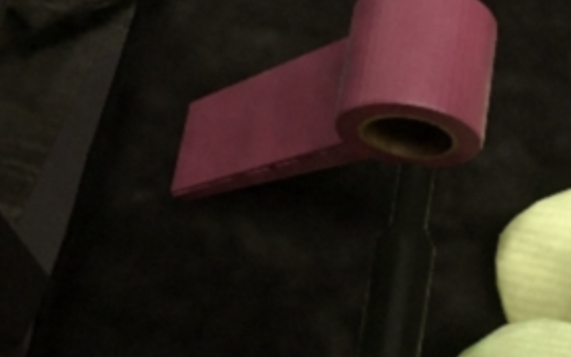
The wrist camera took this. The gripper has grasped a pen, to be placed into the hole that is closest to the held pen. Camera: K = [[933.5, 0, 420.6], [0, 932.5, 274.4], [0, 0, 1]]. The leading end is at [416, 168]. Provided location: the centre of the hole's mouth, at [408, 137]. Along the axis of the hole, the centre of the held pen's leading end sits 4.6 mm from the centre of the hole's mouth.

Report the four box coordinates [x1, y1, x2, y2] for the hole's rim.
[363, 117, 452, 156]
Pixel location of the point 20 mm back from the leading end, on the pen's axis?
[398, 286]
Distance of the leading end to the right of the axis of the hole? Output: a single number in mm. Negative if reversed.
2
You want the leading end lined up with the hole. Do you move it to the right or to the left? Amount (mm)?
2 mm left
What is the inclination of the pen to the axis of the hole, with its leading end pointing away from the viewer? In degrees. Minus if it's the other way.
-8.0
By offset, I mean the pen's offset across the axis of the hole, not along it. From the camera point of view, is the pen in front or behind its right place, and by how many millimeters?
Behind, 1 mm
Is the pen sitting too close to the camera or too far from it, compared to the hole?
Too far
